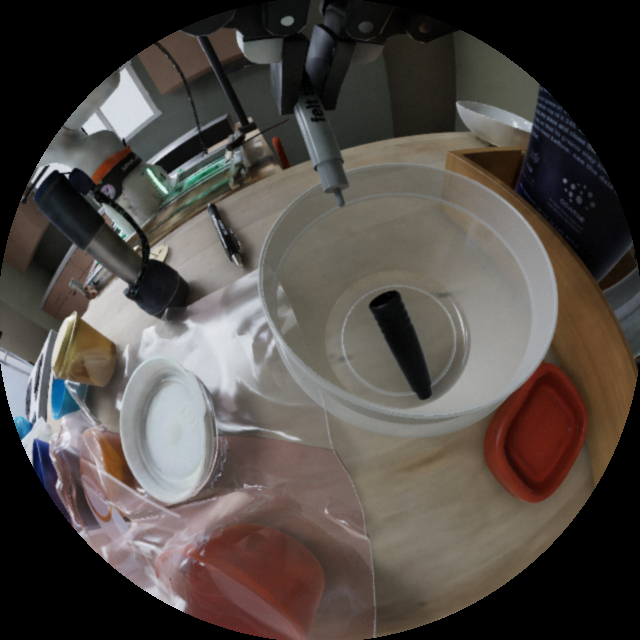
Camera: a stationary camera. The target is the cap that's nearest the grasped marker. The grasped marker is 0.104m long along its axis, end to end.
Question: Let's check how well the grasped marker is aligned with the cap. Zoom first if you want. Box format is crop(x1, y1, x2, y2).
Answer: crop(190, 80, 470, 360)
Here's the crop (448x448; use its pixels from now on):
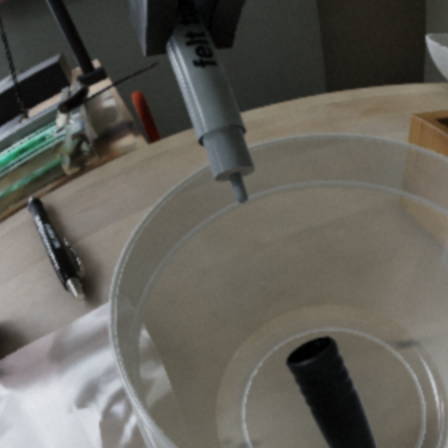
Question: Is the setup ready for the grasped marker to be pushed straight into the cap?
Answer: No. Swing the grasped marker's tail end 14 degrees left and 6 degrees towards the camera, pivoting on its leading end. Move the grasped marker 2.8 mm left and 4.3 mm towards the camera. Then push it straight in.
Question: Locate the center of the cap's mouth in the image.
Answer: (309, 349)
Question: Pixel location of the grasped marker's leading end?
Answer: (243, 203)
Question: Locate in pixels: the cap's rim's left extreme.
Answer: (287, 360)
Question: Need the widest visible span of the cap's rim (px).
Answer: 48 px
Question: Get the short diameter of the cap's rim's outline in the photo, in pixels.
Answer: 16 px
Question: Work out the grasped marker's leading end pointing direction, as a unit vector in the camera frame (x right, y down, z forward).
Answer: [0.27, 0.93, 0.25]
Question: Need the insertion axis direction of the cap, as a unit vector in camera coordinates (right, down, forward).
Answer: [0.51, 0.82, 0.27]
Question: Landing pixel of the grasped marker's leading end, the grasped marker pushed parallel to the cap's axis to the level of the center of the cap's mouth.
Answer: (317, 339)
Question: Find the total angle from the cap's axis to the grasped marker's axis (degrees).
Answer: 15 degrees
